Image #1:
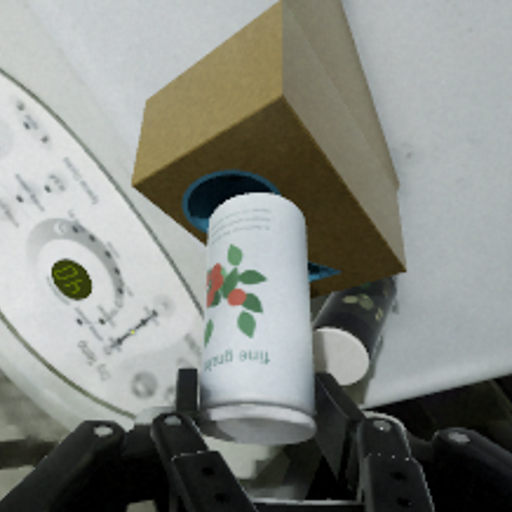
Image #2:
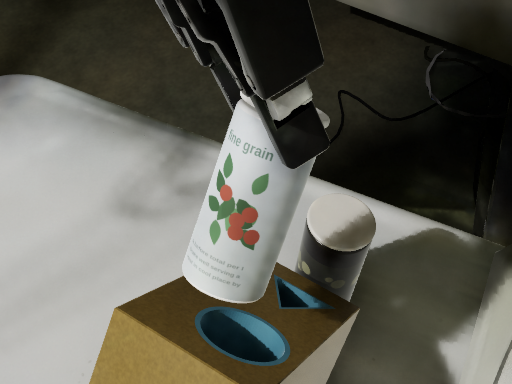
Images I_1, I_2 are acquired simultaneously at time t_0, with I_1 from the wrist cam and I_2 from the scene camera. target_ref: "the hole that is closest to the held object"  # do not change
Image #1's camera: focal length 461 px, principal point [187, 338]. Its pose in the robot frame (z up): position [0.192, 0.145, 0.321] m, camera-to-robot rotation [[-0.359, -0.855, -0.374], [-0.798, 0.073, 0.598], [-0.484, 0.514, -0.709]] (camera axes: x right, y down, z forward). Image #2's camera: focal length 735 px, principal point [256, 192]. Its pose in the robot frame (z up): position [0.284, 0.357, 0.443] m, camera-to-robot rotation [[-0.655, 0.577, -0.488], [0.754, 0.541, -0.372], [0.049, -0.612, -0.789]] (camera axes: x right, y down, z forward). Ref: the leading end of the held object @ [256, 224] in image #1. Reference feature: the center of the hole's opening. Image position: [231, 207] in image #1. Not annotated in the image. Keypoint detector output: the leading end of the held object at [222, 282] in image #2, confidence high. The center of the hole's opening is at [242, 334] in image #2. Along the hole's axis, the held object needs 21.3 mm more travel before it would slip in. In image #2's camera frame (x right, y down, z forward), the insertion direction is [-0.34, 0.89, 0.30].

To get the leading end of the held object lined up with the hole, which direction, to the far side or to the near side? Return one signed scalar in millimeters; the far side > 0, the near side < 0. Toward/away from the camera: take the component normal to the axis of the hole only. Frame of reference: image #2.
-0.9

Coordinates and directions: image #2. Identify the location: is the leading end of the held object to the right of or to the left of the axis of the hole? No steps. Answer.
left
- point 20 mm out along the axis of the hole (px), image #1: [229, 241]
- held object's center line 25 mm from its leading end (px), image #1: [255, 272]
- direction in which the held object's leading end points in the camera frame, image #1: [0.08, -0.91, 0.41]
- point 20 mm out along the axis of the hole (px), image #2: [257, 299]
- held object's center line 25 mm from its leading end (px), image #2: [239, 236]
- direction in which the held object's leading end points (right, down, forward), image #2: [-0.34, 0.89, 0.30]
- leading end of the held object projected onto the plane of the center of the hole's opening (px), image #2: [207, 319]
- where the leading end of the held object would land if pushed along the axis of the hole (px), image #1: [257, 186]

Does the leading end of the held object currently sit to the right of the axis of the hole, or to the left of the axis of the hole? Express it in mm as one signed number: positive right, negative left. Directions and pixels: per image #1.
11.5

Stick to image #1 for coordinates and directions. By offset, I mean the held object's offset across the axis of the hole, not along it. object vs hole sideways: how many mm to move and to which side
11.5 mm, left
